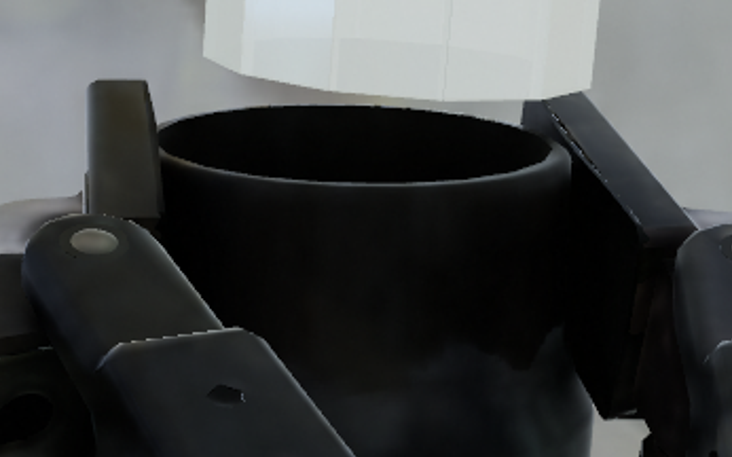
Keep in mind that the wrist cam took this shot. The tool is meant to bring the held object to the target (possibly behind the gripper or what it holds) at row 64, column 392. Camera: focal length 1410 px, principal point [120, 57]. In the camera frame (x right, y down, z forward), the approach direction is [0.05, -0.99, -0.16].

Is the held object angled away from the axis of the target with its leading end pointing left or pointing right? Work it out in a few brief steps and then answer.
Leading end at [348, 138]
30 mm back along its center line: [344, 397]
If it were straight, that would be at [328, 395]
The difference has a component of 15.6 px right
At about 8.94 px/mm, that's 15.6 / 8.94 = 1.7 mm
Its tail end leans asin(1.7 / 30) = 3° that way, so its leading end points left
Final answer: Left
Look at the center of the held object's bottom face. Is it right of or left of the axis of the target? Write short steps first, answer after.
Leading end at [348, 138], target at [392, 64]
Gap along the axis ≈ 8.5 mm
Pushed straight on, it lands at [354, 62]
Its miss has a component of 38.8 px left
Scale that way ≈ 9.3 px/mm
Offset = 38.8 / 9.3 = 4.2 mm
Final answer: Left
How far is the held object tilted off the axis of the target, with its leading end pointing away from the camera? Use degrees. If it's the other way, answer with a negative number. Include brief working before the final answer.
Leading end at [348, 138]
30 mm back along its center line: [344, 397]
If it were straight, that would be at [328, 395]
The difference has a component of 0.8 px toward the camera
At about 3.41 px/mm, that's 0.8 / 3.41 = 0.2 mm
Its tail end leans asin(0.2 / 30) = 0° that way
Final answer: 0
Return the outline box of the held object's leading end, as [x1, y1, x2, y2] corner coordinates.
[136, 101, 571, 188]
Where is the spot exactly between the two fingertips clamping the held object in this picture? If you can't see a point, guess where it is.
[329, 149]
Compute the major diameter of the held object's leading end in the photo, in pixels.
435
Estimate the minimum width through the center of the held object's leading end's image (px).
87
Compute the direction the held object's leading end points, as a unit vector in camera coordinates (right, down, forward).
[-0.01, -0.99, -0.14]
